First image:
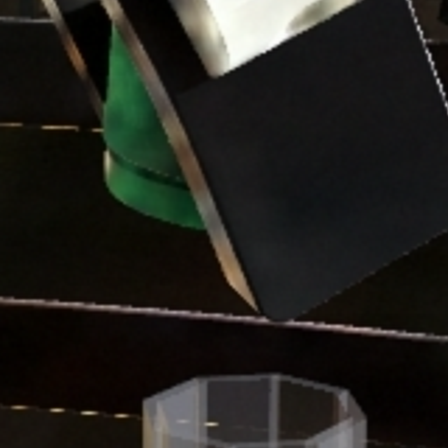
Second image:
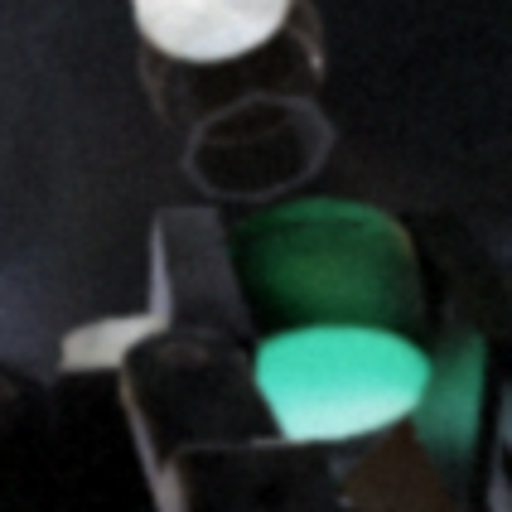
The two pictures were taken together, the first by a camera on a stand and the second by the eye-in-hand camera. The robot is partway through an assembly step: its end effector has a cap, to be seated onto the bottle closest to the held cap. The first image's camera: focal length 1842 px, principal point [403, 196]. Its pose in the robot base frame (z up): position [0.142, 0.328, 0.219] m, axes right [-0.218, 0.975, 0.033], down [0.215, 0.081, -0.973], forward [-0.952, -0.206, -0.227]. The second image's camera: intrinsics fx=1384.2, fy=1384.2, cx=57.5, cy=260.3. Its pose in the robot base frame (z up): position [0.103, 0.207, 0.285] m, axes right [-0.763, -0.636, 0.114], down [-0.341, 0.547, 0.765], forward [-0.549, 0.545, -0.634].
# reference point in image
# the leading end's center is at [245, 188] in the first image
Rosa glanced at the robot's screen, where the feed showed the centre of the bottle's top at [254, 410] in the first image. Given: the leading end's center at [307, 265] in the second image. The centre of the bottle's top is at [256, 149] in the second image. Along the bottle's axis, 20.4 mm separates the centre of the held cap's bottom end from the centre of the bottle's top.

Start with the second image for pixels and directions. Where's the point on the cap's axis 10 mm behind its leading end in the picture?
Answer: [317, 332]
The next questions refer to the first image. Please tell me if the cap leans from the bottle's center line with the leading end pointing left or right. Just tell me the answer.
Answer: Left
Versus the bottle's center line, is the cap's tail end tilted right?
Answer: Yes
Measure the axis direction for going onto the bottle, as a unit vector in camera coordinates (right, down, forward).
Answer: [-0.03, 0.97, 0.23]
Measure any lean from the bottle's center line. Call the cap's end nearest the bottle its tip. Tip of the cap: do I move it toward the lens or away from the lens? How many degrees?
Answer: Toward the lens, 5°
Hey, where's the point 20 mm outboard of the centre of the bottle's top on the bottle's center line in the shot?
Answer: [258, 197]
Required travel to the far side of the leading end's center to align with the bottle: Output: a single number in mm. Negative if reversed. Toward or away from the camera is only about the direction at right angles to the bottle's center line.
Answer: -1.8
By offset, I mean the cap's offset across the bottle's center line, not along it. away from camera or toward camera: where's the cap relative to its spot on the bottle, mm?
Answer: away from camera, 1.8 mm
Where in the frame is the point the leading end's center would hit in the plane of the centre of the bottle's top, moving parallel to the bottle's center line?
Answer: [242, 403]
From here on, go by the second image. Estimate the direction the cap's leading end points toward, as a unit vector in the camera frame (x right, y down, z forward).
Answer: [0.00, -0.78, 0.62]
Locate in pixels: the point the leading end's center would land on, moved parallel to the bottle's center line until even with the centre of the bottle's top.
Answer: [272, 146]
